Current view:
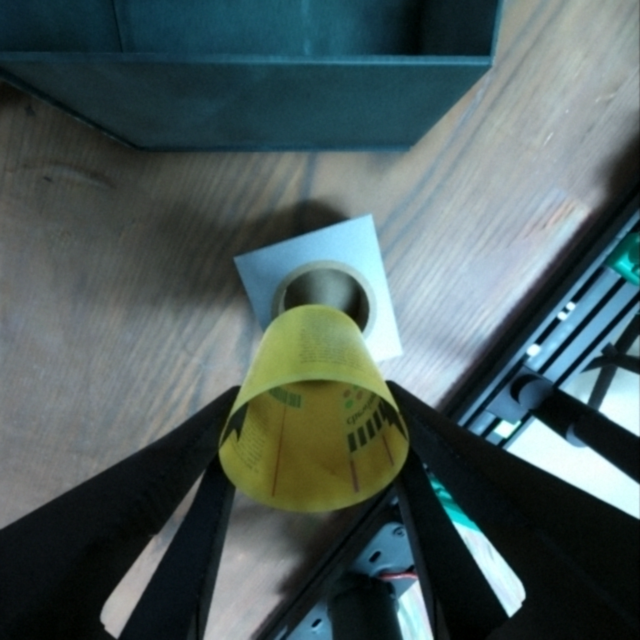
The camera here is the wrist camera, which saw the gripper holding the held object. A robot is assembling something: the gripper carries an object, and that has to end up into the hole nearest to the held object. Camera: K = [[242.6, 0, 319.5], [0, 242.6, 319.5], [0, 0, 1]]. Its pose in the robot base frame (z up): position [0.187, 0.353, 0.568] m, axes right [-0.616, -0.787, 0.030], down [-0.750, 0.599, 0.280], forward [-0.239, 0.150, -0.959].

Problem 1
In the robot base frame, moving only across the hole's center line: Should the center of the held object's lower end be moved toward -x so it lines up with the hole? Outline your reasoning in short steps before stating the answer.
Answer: Move to the right ≈ 8.0 mm, along [-0.55, -0.83, 0.00]
Move away from the viewer ≈ -12.5 mm, along [-0.83, 0.55, 0.00]
x: 8.0 × -0.55 + -12.5 × -0.83 = 6.0 mm
Answer: no
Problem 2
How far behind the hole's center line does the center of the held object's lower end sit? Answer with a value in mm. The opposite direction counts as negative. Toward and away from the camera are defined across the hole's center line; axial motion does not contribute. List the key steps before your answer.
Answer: Leading end at (312, 346), hole at (324, 313)
Gap along the axis ≈ 19.6 mm
Pushed straight in, it lands at (312, 334)
Its miss has a component of 20.1 px away from the viewer
Scale that way ≈ 1.61 px/mm
Offset = 20.1 / 1.61 = 12.5 mm
Answer: 12.5
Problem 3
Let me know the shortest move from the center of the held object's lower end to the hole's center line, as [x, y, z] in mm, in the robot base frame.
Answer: [6.0, -13.6, 0.0]
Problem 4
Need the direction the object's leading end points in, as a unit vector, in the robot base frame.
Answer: [0.09, -0.06, -0.99]
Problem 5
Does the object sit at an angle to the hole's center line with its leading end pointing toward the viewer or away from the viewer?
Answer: toward
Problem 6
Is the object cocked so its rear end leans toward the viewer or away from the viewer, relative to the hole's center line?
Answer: away
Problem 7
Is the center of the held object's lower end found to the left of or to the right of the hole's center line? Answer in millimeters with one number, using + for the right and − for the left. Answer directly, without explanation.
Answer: -8.0
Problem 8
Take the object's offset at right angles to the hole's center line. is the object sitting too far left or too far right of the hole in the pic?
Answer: too far left
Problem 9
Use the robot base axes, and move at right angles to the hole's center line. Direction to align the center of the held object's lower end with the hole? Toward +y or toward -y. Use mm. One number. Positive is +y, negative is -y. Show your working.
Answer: Move to the right ≈ 8.0 mm, along [-0.55, -0.83, 0.00]
Move away from the viewer ≈ -12.5 mm, along [-0.83, 0.55, 0.00]
y: 8.0 × -0.83 + -12.5 × 0.55 = -13.5 mm
Answer: -13.5
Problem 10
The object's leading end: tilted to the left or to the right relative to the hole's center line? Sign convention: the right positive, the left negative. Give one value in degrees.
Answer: 0
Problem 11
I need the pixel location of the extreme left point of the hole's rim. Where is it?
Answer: (278, 316)
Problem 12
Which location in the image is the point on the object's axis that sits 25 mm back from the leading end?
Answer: (313, 375)
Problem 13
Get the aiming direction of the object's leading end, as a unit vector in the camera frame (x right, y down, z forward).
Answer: [-0.04, -0.38, 0.92]
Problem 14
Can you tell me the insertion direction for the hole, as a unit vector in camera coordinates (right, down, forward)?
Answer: [-0.03, -0.28, 0.96]
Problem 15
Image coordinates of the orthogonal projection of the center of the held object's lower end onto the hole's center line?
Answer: (326, 322)
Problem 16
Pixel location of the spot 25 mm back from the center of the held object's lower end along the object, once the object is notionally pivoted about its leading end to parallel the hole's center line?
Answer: (312, 369)
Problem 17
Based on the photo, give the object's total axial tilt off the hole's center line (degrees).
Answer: 6
